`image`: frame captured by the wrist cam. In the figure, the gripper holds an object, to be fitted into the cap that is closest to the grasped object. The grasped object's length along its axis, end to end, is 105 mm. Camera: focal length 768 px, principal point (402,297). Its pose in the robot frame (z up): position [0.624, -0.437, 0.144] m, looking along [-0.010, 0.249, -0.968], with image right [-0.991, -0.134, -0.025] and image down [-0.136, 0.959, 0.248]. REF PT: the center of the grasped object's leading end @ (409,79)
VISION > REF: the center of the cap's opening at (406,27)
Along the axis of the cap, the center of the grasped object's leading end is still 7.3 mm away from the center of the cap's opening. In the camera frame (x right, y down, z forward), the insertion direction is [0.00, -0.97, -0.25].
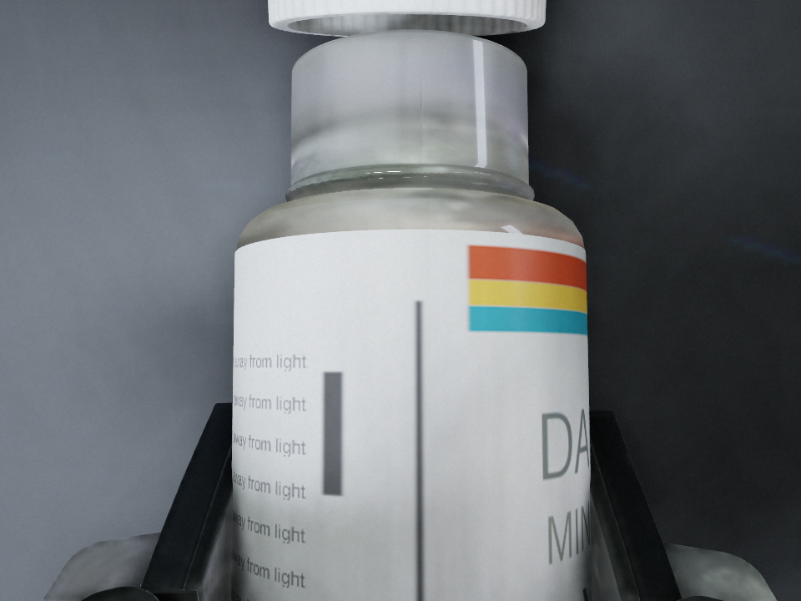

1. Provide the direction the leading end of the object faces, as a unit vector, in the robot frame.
[0.14, -0.94, -0.32]

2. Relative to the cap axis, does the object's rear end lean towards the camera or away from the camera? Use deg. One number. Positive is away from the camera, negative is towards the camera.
-19

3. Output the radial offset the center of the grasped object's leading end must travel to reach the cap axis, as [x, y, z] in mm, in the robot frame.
[0.3, 0.0, 0.7]

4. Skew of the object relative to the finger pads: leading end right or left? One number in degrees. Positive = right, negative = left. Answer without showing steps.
-1

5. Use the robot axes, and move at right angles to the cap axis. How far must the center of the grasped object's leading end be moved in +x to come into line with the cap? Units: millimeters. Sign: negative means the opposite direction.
0.3

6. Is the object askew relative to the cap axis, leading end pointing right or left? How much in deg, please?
0 deg

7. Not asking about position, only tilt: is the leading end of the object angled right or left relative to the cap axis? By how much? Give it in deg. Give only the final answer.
0 deg

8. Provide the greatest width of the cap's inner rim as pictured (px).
241

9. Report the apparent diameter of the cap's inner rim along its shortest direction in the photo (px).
23

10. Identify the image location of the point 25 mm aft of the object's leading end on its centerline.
(409,244)

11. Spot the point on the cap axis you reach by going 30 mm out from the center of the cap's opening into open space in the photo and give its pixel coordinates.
(406,230)

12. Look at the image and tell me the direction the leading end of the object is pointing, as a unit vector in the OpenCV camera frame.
[0.00, -1.00, 0.08]

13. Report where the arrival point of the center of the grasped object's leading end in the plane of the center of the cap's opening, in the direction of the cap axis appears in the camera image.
(409,27)

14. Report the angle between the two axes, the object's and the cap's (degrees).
19
